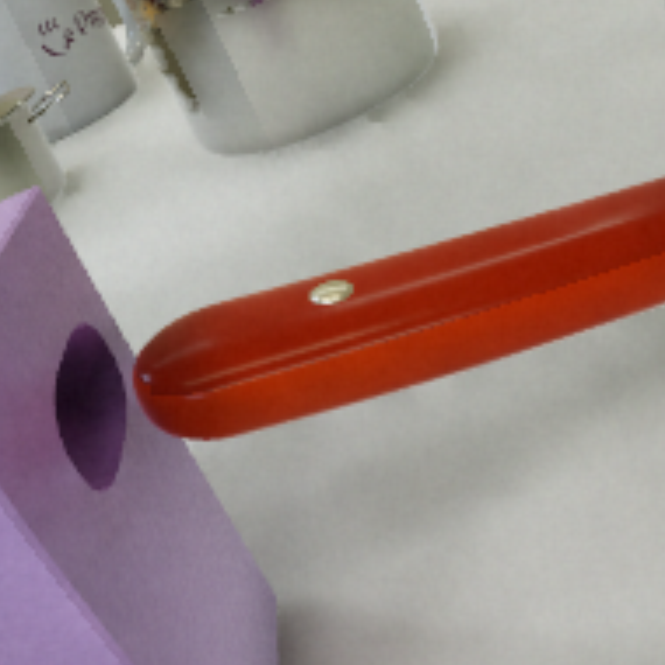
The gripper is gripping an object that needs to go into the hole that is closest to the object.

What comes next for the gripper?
Tilt the object's tail end 7° toward the top of the picture and 8° nearer to the camera, pivoting on its leading end. Shift the object 5.1 mm nearer to the camera. Then guide it straight in.
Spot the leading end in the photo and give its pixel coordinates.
(135, 389)
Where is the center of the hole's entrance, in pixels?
(94, 401)
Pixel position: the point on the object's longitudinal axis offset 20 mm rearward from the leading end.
(342, 338)
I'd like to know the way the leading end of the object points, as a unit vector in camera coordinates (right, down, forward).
[-0.96, 0.25, 0.12]
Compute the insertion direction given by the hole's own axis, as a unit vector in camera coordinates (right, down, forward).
[-0.89, 0.38, 0.24]
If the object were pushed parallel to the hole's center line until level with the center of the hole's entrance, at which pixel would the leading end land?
(113, 397)
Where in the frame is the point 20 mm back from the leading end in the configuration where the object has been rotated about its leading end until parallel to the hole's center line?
(333, 313)
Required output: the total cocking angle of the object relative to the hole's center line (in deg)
11
